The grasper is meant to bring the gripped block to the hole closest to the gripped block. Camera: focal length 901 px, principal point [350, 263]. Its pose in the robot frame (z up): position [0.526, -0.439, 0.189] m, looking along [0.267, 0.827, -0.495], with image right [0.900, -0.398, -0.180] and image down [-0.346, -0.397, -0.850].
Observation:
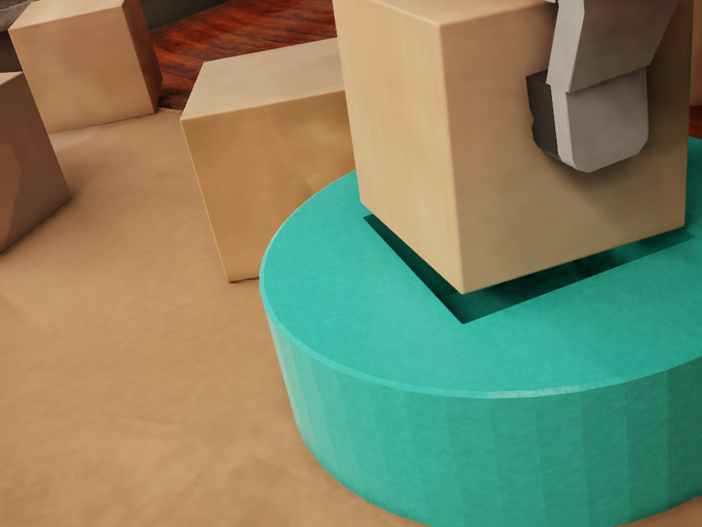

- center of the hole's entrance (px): [515, 226]
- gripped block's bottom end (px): [510, 214]
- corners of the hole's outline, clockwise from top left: [362, 217], [554, 152], [697, 237], [462, 324]
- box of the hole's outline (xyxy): [362, 152, 697, 324]
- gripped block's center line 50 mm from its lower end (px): [501, 14]
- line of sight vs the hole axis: 61°
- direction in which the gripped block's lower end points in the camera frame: [0.12, 0.88, 0.45]
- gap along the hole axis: 3.7 mm
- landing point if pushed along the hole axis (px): [511, 227]
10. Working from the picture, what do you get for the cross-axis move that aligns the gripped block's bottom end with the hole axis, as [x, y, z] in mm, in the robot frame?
[0.9, -0.2, 0.0]
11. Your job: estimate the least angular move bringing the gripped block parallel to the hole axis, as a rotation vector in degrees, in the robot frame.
[1, -4, 0]
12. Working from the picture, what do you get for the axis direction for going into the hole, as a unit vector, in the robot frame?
[0.00, 0.00, -1.00]
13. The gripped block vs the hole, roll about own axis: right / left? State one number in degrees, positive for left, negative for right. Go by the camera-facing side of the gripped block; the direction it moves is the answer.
-1
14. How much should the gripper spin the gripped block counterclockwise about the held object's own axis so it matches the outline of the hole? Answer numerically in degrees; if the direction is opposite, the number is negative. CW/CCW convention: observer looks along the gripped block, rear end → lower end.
-1
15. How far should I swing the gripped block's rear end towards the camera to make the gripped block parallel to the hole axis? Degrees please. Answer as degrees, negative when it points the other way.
3
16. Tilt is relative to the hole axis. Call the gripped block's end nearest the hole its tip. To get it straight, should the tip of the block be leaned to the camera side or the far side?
Lean it 3° to the far side.
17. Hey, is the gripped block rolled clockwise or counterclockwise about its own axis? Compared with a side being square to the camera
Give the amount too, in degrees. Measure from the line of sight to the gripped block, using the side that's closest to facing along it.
counterclockwise, 29°
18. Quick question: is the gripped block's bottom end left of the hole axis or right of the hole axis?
left
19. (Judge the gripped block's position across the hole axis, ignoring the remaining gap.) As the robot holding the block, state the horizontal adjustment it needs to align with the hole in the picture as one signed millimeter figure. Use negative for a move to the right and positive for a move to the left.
-0.9 mm
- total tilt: 4°
